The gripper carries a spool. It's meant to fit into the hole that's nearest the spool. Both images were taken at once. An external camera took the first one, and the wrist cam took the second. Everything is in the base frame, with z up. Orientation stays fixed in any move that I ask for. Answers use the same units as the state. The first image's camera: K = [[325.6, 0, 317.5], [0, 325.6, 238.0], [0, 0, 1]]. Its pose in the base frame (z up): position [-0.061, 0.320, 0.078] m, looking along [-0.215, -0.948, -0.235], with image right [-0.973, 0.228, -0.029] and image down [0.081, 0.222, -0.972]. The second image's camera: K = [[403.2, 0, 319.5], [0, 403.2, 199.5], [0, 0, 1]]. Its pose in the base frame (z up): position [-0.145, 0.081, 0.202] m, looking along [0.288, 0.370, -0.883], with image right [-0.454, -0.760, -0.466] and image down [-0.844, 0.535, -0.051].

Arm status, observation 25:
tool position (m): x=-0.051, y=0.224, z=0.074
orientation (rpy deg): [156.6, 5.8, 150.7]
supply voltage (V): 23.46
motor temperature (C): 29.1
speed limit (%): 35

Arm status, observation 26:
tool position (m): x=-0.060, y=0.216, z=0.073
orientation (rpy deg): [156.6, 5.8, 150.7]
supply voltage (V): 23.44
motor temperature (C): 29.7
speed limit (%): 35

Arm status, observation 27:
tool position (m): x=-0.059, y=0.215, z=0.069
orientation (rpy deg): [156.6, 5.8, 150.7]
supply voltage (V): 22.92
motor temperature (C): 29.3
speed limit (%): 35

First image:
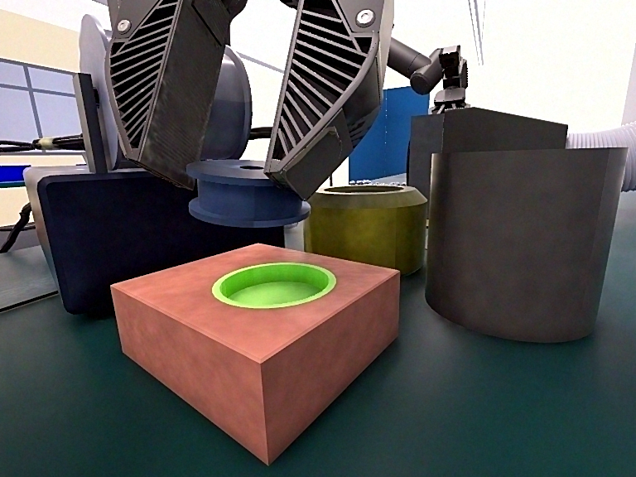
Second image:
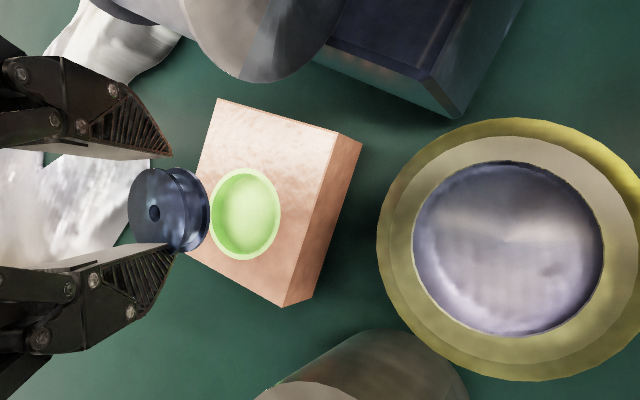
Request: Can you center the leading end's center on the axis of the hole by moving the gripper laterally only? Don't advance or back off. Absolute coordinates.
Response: x=-0.066, y=0.205, z=0.069
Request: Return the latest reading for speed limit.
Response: 35%
